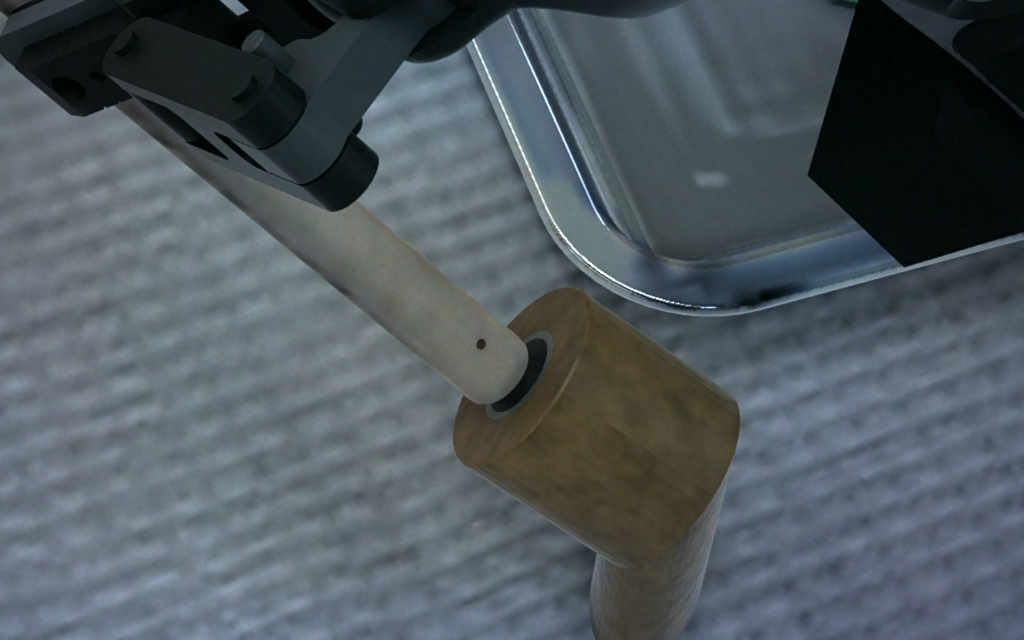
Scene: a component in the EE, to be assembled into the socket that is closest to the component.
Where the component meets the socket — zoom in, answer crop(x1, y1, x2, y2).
crop(290, 170, 610, 490)
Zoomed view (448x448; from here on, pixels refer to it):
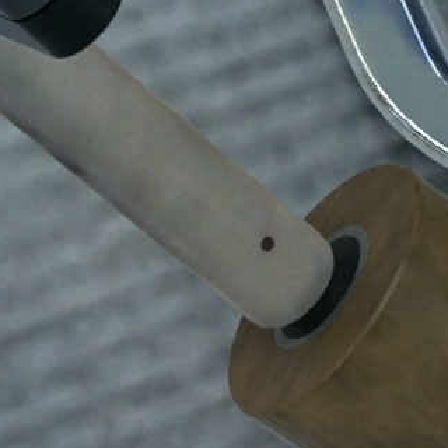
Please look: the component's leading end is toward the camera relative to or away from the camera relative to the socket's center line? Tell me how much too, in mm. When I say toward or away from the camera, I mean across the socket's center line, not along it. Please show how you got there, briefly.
Leading end at [300, 289], socket at [320, 287]
Gap along the axis ≈ 3.2 mm
Pushed straight in, it lands at [317, 301]
Its miss has a component of 4.7 px toward the camera
Scale that way ≈ 2.81 px/mm
Offset = 4.7 / 2.81 = 1.7 mm
Answer: Toward, 1.7 mm
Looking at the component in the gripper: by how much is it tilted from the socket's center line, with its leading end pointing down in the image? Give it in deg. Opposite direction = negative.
5
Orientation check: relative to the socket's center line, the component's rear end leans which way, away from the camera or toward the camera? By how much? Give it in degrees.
Toward, 7°
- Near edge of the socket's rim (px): [341, 301]
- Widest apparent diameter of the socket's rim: 122 px
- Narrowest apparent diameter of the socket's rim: 48 px
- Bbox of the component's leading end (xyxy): [260, 245, 339, 333]
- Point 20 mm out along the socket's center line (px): [211, 213]
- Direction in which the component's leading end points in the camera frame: [0.66, 0.56, 0.49]
